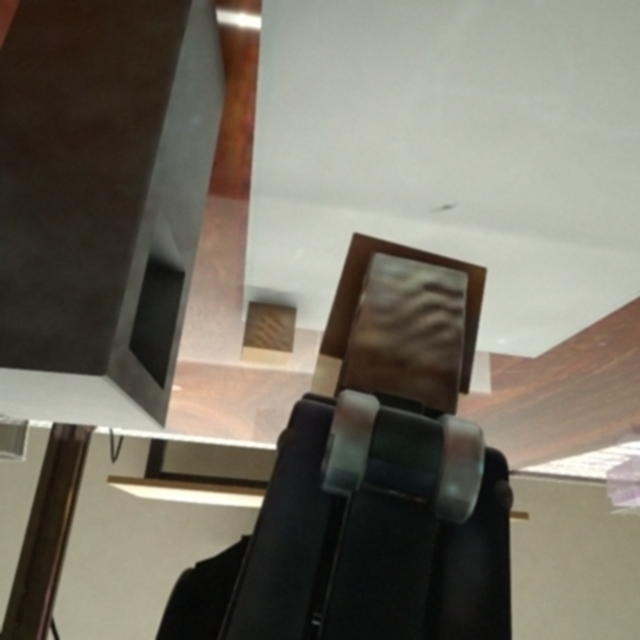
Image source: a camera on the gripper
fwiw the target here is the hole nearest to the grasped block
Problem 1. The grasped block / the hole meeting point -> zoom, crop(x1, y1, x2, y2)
crop(40, 50, 410, 420)
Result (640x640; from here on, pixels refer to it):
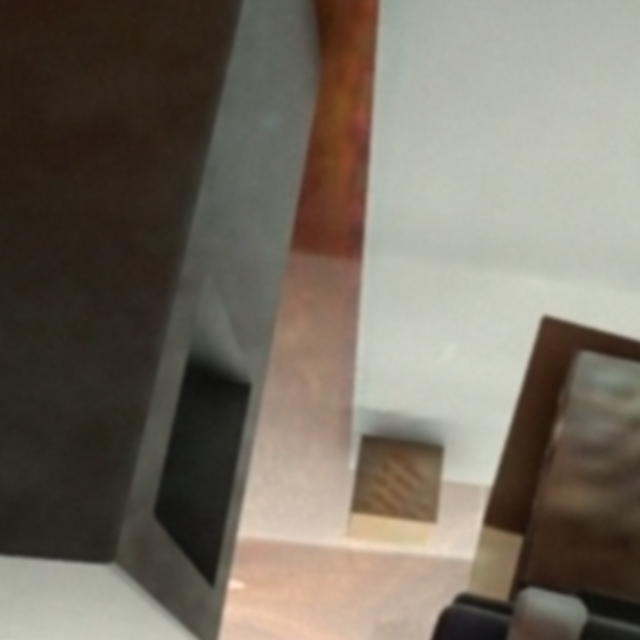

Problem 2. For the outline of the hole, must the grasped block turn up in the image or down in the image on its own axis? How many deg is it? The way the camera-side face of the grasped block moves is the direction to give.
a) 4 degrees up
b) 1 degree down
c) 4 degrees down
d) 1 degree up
c

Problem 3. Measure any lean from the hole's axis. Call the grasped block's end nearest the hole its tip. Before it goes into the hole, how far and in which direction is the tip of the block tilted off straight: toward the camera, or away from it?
4° away from the camera

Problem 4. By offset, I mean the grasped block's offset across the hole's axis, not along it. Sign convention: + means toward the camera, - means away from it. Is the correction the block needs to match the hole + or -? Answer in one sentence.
The correction is +.

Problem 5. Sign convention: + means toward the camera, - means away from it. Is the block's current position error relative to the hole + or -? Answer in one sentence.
The error is -.

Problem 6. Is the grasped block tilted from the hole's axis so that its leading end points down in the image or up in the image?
Up

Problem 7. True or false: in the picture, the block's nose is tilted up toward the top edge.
True

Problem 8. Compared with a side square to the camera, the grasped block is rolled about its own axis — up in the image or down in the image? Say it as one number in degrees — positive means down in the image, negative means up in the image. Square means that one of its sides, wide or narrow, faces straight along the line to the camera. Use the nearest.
-26

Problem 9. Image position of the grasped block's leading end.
x=501, y=466

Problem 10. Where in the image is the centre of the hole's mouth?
x=210, y=438

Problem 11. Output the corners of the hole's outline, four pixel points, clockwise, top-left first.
x=207, y=263, x=252, y=384, x=213, y=590, x=152, y=515

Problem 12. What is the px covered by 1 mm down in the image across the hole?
7.7

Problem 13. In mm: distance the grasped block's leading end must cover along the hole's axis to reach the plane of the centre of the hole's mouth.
38 mm

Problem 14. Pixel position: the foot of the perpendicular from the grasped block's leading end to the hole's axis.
x=502, y=465

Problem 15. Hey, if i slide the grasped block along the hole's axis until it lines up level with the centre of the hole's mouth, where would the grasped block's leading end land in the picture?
x=214, y=439
